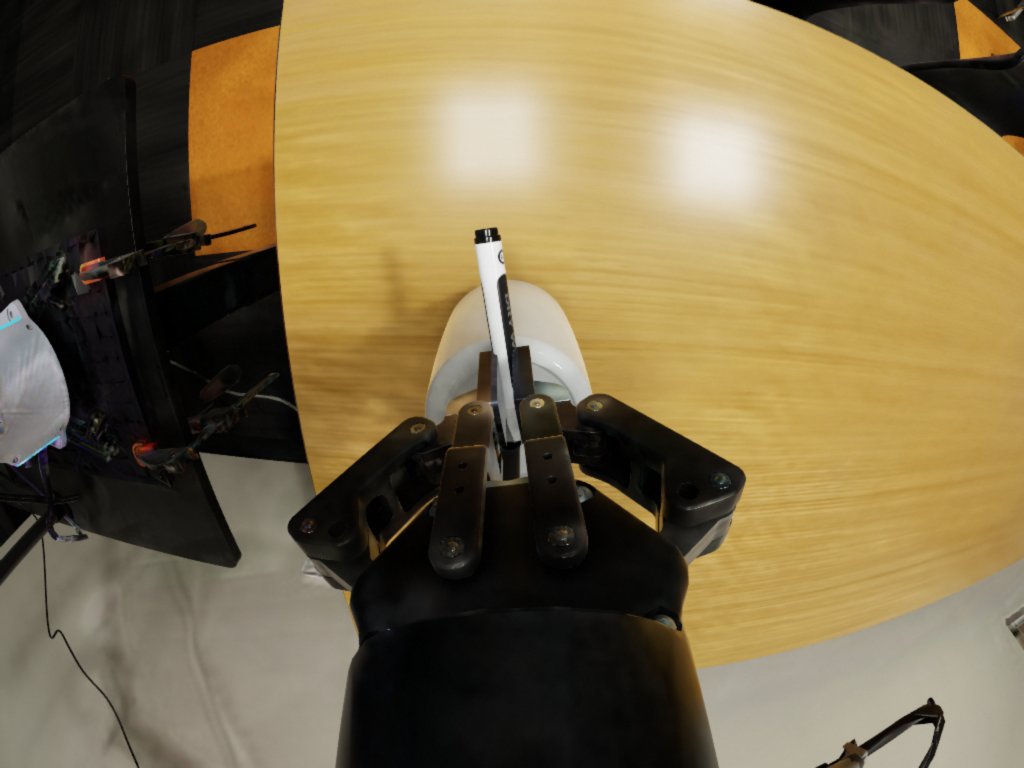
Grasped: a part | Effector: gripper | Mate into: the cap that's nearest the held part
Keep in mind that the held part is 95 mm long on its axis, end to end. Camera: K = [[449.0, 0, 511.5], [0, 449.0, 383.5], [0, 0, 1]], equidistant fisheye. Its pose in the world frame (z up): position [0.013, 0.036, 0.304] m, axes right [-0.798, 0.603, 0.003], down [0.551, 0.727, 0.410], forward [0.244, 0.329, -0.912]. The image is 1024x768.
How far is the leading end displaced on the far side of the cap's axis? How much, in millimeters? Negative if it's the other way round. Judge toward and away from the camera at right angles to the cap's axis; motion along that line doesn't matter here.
-7.3
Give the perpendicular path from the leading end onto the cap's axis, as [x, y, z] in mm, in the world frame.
[3.6, -2.5, -7.3]
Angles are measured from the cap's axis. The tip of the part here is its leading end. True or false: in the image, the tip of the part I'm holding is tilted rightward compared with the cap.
True
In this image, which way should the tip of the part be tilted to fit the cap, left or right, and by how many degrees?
Left, 7.1 degrees
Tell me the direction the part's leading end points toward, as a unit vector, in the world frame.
[0.48, 0.87, 0.06]
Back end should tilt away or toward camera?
toward
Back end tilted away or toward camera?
away
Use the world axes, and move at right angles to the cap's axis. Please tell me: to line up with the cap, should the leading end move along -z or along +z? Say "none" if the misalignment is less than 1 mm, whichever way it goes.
-z
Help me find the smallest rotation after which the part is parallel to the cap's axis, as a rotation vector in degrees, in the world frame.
[-2, 2, -7]
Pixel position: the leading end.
(519, 447)
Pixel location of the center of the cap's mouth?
(509, 446)
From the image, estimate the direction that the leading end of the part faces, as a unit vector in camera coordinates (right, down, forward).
[0.14, 0.93, 0.35]
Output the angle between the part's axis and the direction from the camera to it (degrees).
61.5°
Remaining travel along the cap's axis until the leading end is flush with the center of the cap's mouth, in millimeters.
3.9 mm
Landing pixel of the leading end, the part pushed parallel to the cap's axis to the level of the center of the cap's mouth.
(519, 454)
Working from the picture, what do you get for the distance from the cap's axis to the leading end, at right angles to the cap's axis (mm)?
8.5 mm
